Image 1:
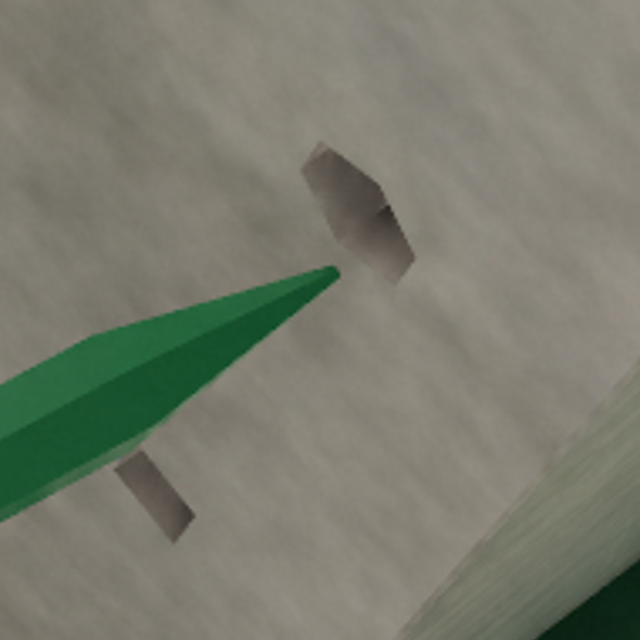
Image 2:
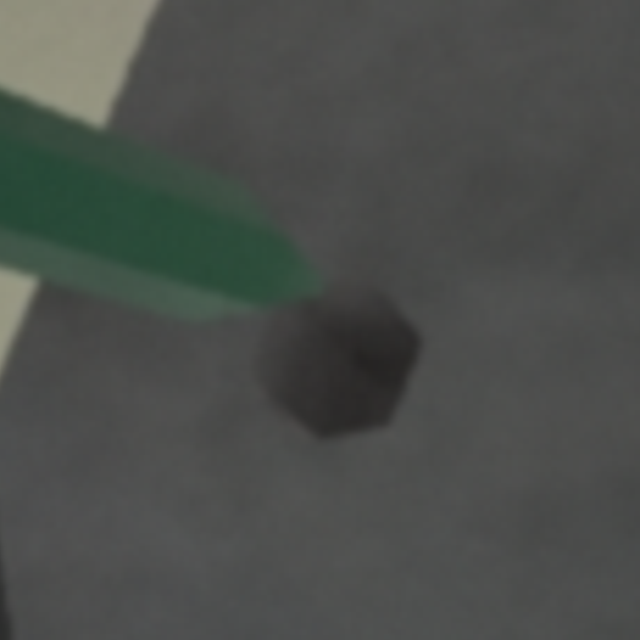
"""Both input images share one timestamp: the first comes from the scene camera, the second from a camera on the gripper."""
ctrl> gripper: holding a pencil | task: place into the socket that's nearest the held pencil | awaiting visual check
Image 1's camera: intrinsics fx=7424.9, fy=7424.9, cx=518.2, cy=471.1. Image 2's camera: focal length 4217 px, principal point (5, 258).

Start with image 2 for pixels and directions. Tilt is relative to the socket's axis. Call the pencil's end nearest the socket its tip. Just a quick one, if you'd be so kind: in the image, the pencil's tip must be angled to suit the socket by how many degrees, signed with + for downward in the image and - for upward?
+11°
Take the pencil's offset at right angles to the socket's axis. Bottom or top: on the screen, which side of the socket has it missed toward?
top
